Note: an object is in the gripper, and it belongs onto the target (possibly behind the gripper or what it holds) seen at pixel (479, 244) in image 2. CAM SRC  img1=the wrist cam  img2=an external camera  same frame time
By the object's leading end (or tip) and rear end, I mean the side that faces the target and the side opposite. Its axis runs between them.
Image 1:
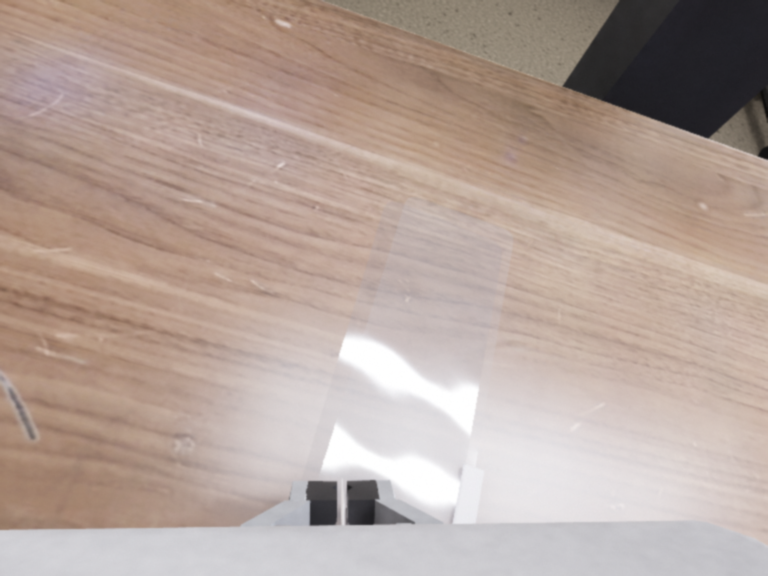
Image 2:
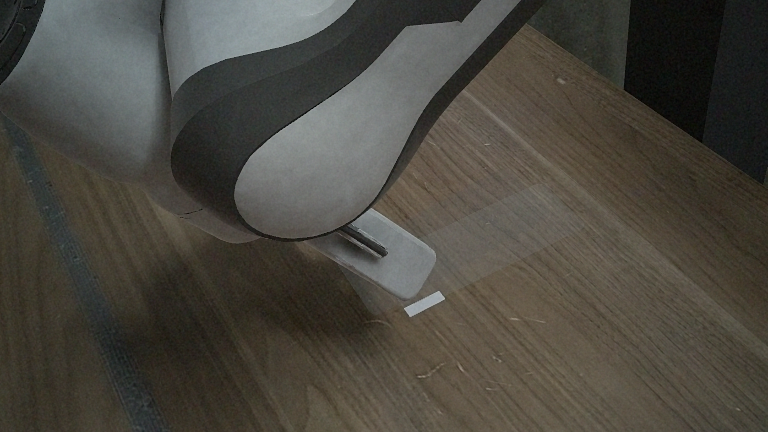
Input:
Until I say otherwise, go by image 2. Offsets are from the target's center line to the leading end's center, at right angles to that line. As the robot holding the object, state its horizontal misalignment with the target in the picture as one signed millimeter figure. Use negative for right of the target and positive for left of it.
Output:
+26 mm

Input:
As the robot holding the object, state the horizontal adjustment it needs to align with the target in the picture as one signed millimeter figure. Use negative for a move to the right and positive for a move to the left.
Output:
-26 mm

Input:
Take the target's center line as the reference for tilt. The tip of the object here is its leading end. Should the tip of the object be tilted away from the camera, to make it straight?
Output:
No

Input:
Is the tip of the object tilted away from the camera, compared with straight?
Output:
Yes

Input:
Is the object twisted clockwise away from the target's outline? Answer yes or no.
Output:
No

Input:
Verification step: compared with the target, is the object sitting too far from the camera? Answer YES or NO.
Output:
NO

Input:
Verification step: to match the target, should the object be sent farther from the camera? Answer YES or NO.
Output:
YES

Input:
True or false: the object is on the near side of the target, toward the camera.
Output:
True
